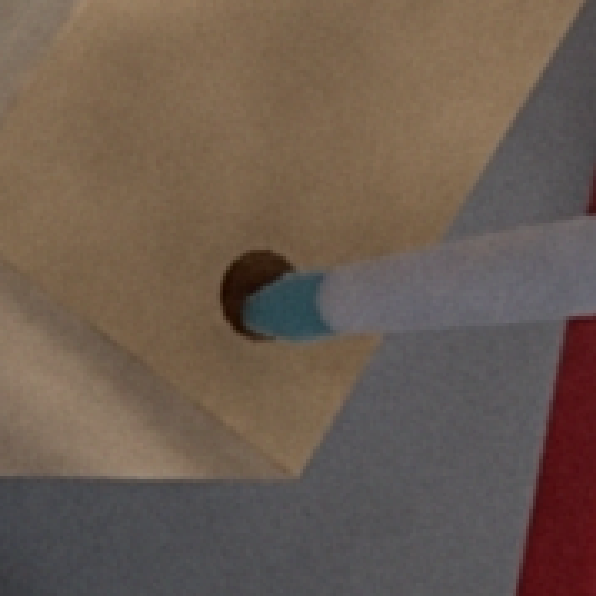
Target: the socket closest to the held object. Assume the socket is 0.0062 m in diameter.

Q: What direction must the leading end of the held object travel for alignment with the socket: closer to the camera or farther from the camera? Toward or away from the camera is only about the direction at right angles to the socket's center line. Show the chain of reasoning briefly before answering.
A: Leading end at (253, 313), socket at (261, 295)
Gap along the axis ≈ 3.1 mm
Pushed straight in, it lands at (233, 315)
Its miss has a component of 30.3 px closer to the camera
Scale that way ≈ 13.7 px/mm
Offset = 30.3 / 13.7 = 2.2 mm
Answer: farther
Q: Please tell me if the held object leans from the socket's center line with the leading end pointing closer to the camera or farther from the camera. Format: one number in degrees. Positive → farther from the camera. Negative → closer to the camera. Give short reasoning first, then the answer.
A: If it were straight, the held object would be seen about 25° from end-on
It's seen about 29° from end-on
Its back end leans 29 - 25 = 4° farther from the camera, so its leading end points closer to the camera
Answer: -4
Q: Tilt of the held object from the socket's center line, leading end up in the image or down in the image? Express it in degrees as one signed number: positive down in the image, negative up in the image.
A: 1
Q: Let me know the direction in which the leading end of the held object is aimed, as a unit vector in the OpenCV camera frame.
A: [-0.59, 0.16, 0.79]
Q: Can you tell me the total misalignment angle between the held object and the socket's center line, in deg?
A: 4
